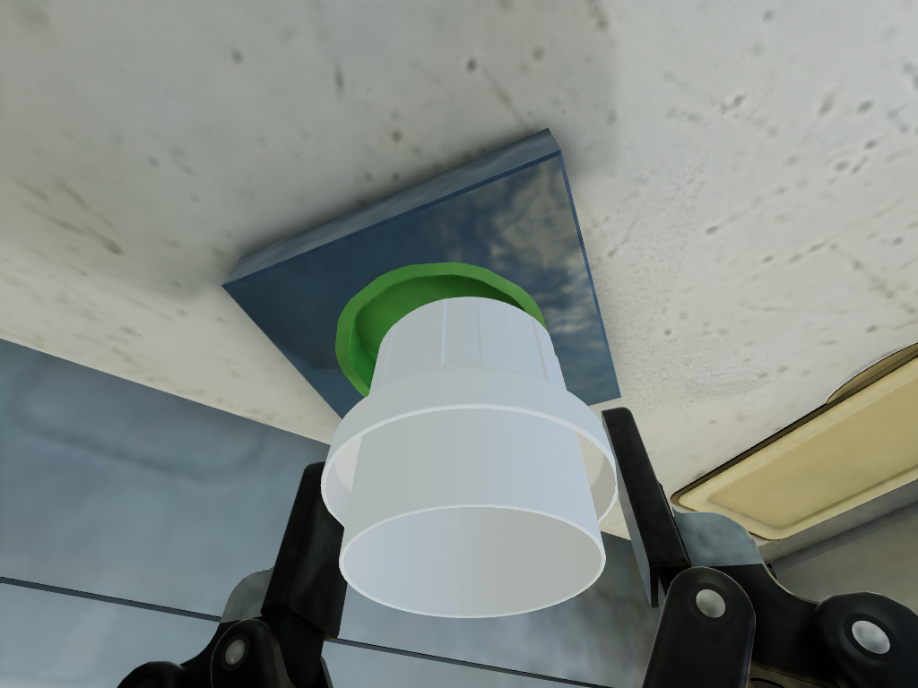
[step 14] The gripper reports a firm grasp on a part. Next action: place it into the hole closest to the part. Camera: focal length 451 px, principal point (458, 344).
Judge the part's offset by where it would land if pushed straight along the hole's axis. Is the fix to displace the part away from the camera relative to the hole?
No
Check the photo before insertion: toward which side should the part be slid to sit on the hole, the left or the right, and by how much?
The left, 7.7 mm
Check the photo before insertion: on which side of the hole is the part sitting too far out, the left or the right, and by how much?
The right, 7.7 mm
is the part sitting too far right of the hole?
yes
